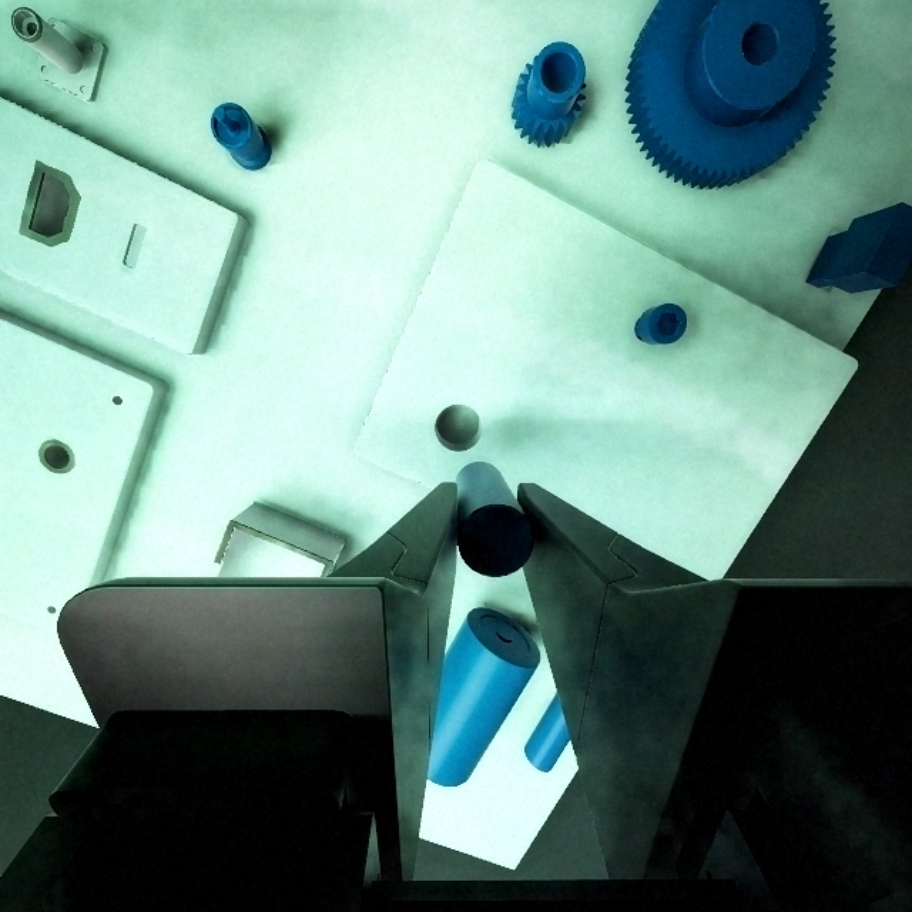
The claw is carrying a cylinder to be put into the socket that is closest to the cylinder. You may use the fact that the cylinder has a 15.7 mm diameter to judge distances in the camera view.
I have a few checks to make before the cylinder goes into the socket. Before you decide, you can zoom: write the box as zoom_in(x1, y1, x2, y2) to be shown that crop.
zoom_in(340, 320, 620, 600)
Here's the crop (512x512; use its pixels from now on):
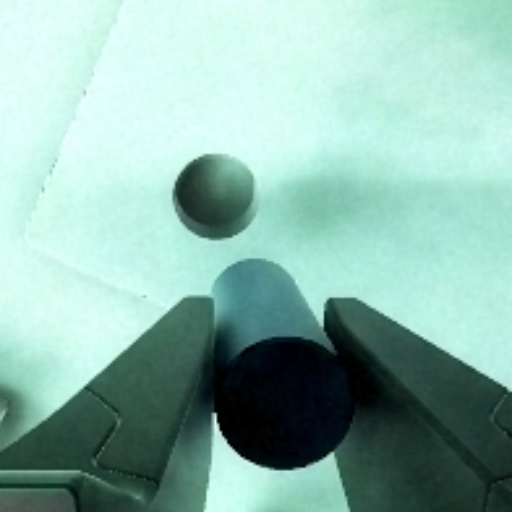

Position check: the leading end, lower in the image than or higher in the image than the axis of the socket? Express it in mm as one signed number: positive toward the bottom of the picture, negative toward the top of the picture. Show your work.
Leading end at (254, 303), socket at (216, 196)
Gap along the axis ≈ 21.9 mm
Pushed straight in, it lands at (245, 271)
Its miss has a component of 75.2 px toward the bottom of the picture
Scale that way ≈ 5.01 px/mm
Offset = 75.2 / 5.01 = 15.0 mm
Answer: 15.0

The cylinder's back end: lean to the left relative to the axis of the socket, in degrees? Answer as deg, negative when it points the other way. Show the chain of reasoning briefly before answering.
Leading end at (254, 303)
30 mm back along its center line: (270, 355)
If it were straight, that would be at (271, 365)
The difference has a component of 1.9 px to the left
At about 7.42 px/mm, that's 1.9 / 7.42 = 0.3 mm
Its back end leans asin(0.3 / 30) = 1° that way, so its leading end points to the right
Answer: 1

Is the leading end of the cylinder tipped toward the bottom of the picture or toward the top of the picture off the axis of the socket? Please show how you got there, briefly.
Leading end at (254, 303)
30 mm back along its center line: (270, 355)
If it were straight, that would be at (271, 365)
The difference has a component of 10.6 px toward the top of the picture
At about 7.04 px/mm, that's 10.6 / 7.04 = 1.5 mm
Its back end leans asin(1.5 / 30) = 3° that way, so its leading end points toward the bottom of the picture
Answer: down
